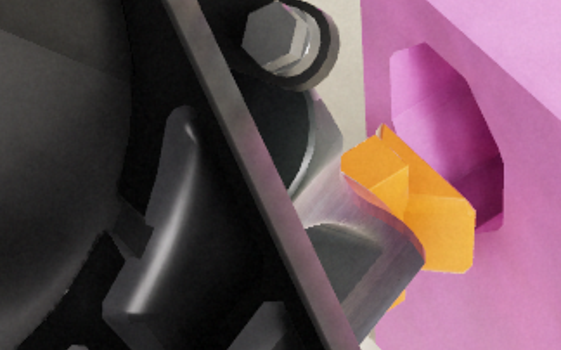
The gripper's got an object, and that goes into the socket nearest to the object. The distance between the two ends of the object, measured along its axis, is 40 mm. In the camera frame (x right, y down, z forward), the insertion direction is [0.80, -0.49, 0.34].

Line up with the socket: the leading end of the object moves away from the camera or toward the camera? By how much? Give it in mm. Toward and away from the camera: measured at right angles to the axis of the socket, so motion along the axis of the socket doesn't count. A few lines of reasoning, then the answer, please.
Leading end at [429, 194], socket at [446, 141]
Gap along the axis ≈ 3.1 mm
Pushed straight in, it lands at [447, 182]
Its miss has a component of 21.5 px away from the camera
Scale that way ≈ 3.02 px/mm
Offset = 21.5 / 3.02 = 7.1 mm
Final answer: Toward, 7.1 mm
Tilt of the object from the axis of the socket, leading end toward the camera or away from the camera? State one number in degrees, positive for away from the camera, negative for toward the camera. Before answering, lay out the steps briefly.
If it were straight, the object would be seen about 67° from end-on
It's seen about 65° from end-on
Its rear end leans 67 - 65 = 2° toward the camera, so its leading end points away from the camera
Final answer: 2
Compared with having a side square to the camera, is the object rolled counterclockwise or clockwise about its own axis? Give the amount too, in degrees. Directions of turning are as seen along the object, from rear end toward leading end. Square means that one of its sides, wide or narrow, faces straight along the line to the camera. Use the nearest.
Counterclockwise, 32°
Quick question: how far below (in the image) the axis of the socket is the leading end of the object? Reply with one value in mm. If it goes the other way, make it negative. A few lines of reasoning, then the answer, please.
Leading end at [429, 194], socket at [446, 141]
Gap along the axis ≈ 3.1 mm
Pushed straight in, it lands at [447, 182]
Its miss has a component of 35.6 px down in the image
Scale that way ≈ 7.66 px/mm
Offset = 35.6 / 7.66 = 4.6 mm
Final answer: 4.6
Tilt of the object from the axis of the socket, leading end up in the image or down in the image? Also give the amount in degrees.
Down, 1°
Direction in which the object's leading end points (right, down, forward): [0.80, -0.47, 0.37]
